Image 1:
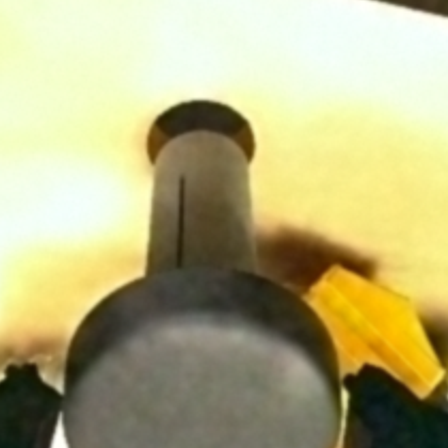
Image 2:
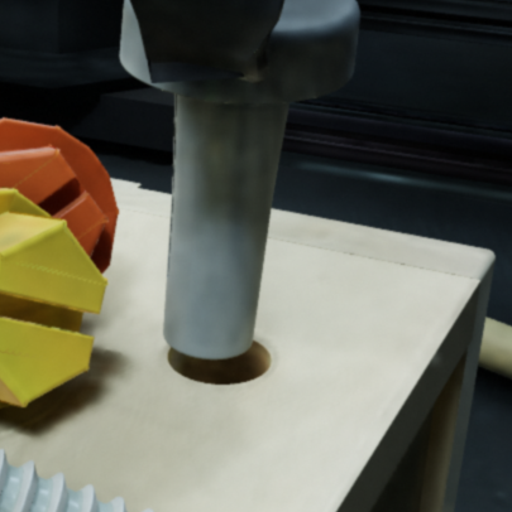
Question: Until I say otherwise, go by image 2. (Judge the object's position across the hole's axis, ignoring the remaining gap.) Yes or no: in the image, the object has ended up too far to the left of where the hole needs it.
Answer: Yes

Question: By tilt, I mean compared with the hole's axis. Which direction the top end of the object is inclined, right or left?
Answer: It is inclined to the right.

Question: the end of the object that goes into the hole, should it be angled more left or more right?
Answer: right
